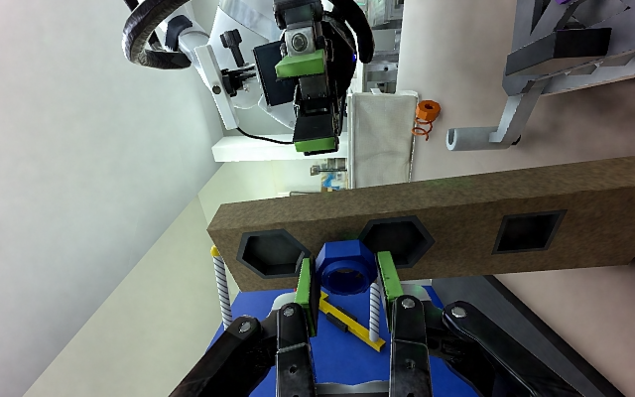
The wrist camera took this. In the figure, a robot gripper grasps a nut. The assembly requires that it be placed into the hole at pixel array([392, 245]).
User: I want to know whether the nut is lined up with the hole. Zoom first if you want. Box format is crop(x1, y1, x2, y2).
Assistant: crop(230, 130, 460, 360)
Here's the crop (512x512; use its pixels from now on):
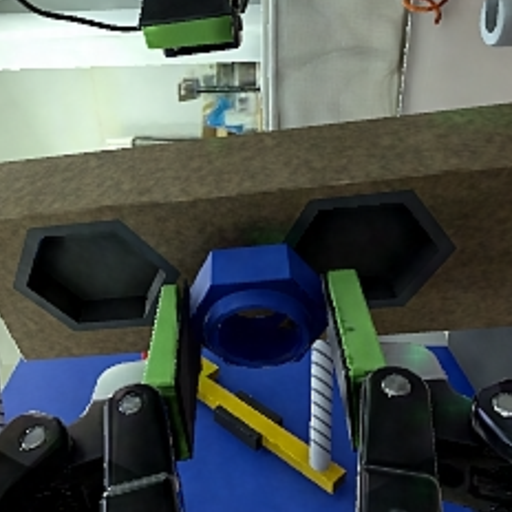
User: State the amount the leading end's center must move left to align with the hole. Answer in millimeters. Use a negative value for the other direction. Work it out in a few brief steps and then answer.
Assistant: Leading end at (255, 290), hole at (360, 256)
Gap along the axis ≈ 10.8 mm
Pushed straight in, it lands at (253, 261)
Its miss has a component of 106.2 px left
Scale that way ≈ 3.48 px/mm
Offset = 106.2 / 3.48 = 30.5 mm
Final answer: -30.5
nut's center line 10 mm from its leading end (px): (257, 319)
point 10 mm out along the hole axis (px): (367, 283)
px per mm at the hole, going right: 3.6
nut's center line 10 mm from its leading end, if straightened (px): (257, 319)
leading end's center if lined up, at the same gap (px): (368, 285)
